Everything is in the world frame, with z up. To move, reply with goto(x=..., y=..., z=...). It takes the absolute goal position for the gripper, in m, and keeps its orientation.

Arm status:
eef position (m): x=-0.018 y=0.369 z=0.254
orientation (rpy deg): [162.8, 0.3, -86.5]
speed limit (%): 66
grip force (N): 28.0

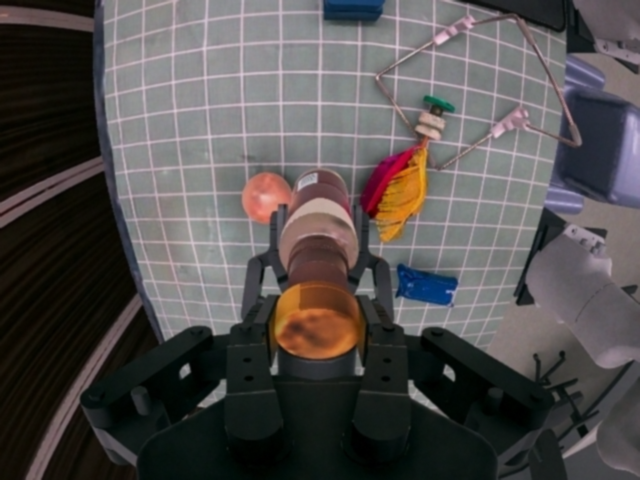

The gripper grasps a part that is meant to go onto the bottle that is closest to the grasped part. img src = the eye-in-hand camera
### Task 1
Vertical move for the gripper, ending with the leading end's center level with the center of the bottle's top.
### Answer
goto(x=-0.018, y=0.369, z=0.226)
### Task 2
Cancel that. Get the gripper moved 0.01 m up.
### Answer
goto(x=-0.018, y=0.369, z=0.264)
